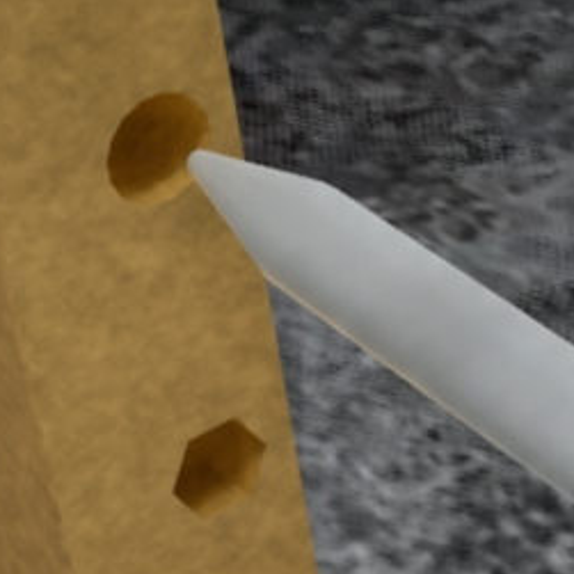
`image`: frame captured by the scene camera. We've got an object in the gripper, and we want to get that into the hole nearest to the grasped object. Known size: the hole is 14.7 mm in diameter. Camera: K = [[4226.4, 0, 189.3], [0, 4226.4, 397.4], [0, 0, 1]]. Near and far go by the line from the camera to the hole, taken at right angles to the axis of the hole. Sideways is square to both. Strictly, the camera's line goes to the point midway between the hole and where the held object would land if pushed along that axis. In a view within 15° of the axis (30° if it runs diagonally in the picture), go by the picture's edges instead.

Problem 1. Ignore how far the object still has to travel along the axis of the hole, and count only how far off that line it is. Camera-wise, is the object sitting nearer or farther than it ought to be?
nearer
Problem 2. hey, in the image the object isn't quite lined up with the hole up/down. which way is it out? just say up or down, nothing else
up
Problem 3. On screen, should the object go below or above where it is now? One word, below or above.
below
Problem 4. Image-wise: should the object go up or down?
Down
